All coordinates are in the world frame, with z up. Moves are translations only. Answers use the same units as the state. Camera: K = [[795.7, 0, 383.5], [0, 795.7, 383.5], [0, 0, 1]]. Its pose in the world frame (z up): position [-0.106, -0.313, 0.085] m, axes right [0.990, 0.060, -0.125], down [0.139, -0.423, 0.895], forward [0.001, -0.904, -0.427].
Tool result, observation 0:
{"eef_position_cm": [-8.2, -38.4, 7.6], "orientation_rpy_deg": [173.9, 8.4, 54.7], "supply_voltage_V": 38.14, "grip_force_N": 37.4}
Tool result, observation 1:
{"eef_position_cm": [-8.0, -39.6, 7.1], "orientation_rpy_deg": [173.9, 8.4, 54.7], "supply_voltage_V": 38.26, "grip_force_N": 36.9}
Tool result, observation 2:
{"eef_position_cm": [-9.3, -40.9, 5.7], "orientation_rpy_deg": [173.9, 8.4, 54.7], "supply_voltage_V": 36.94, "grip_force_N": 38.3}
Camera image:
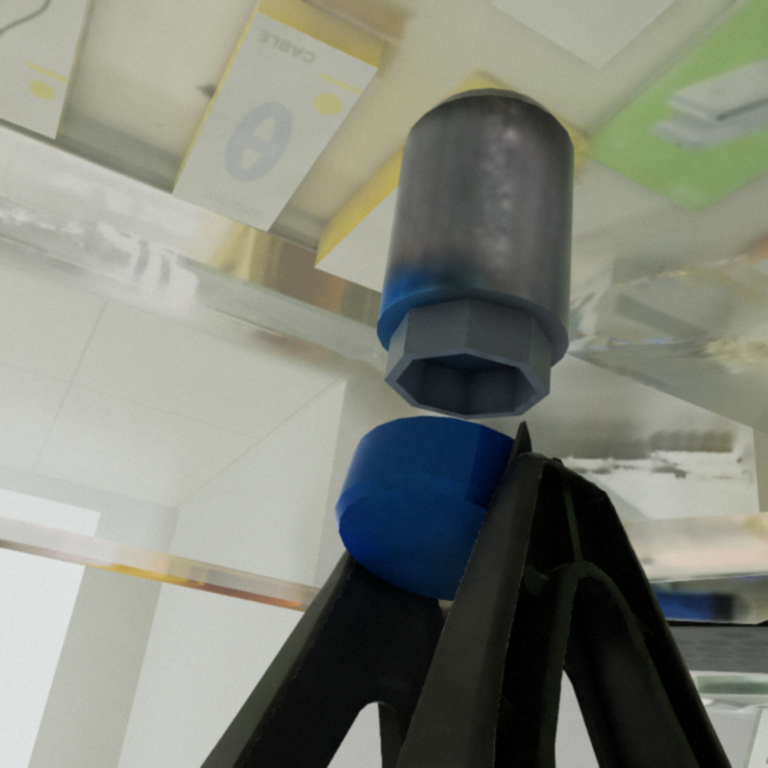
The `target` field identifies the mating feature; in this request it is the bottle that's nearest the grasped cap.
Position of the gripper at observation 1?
[-8.0, -39.6, 7.1]
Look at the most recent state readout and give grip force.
38.3 N
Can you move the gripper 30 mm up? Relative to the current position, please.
[0.0, 0.0, 3.0]
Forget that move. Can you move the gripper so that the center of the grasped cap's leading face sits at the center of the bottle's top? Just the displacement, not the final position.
[0.0, 0.5, -1.1]
